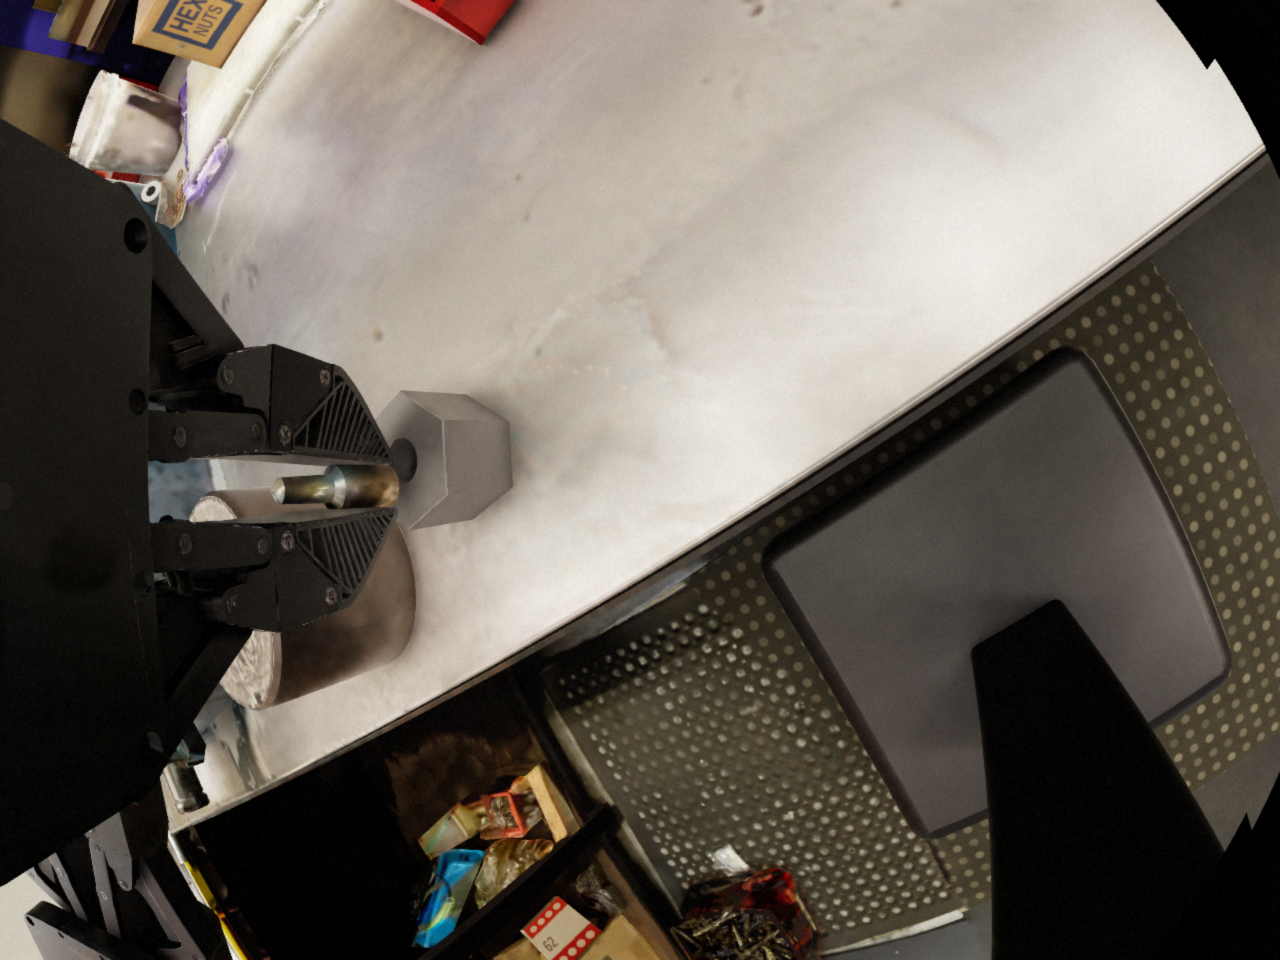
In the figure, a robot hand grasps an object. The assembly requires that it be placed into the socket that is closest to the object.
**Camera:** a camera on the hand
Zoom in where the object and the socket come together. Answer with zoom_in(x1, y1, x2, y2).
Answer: zoom_in(230, 380, 460, 610)
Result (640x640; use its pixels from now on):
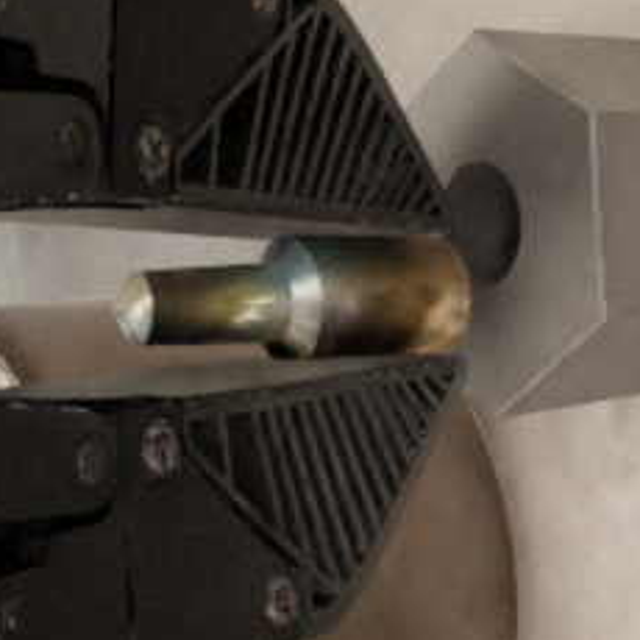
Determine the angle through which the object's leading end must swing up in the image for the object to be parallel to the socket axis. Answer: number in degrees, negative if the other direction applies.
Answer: 2
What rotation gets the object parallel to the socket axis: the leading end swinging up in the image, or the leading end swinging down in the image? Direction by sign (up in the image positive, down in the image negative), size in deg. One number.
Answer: 2
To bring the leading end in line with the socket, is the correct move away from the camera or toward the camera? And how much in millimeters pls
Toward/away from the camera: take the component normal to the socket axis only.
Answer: 2.7 mm toward
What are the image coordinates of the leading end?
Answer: (433, 295)
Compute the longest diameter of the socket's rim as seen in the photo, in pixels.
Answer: 128
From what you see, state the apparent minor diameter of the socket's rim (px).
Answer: 82
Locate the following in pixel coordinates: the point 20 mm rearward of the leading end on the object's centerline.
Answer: (298, 301)
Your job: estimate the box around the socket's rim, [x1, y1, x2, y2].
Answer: [439, 159, 521, 288]
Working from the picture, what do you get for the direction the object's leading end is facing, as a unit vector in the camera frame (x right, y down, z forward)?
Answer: [0.48, -0.03, 0.88]
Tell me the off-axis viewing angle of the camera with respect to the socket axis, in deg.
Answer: 49
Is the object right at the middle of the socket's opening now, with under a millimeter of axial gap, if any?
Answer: No
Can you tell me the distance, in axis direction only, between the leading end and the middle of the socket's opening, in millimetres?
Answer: 6.1
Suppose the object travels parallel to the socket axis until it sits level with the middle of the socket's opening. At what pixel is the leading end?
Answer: (470, 291)
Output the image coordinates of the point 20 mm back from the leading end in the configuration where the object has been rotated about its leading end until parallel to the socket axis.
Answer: (302, 308)
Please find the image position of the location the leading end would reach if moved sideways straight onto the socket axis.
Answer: (442, 226)
